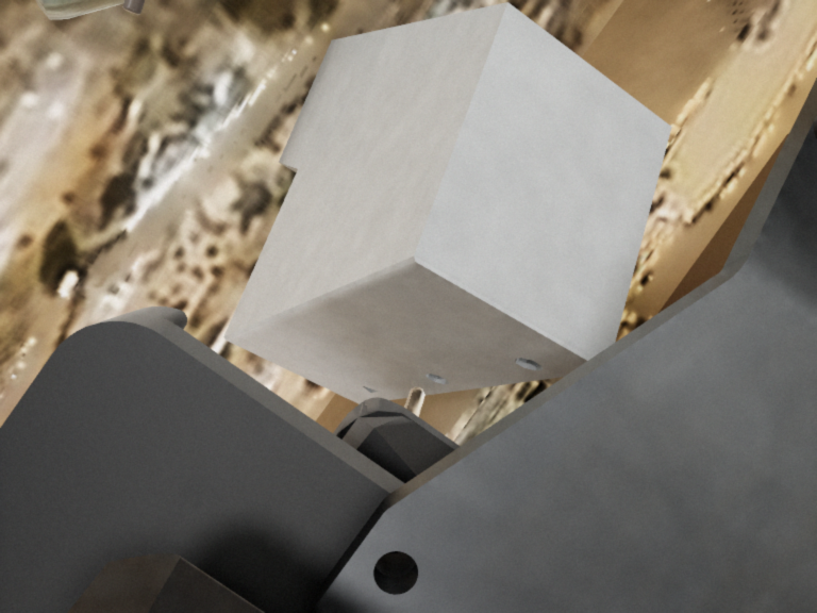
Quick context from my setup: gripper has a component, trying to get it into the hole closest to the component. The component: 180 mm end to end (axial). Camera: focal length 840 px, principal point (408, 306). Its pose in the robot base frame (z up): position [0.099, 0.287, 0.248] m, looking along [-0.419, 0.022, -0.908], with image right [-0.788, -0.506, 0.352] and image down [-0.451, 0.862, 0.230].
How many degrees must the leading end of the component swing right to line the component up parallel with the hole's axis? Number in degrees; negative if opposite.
1
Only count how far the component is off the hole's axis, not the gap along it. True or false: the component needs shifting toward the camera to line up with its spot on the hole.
True
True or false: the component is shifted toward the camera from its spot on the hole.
False
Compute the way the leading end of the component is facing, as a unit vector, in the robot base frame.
[-0.03, -0.87, -0.49]
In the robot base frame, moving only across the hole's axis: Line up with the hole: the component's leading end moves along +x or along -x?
+x
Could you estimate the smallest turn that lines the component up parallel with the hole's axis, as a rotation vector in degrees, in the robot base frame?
[-6, -1, 1]
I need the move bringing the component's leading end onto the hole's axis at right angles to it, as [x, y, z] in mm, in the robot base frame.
[1.5, -3.6, 8.2]
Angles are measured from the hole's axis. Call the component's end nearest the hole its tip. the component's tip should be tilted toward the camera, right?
yes
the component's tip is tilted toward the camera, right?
no
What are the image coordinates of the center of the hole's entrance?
(437, 379)
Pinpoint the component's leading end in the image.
(418, 388)
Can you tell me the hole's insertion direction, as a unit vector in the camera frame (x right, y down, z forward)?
[0.32, -0.88, 0.35]
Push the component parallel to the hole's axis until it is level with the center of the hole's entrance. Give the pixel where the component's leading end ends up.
(420, 384)
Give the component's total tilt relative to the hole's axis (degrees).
6 degrees
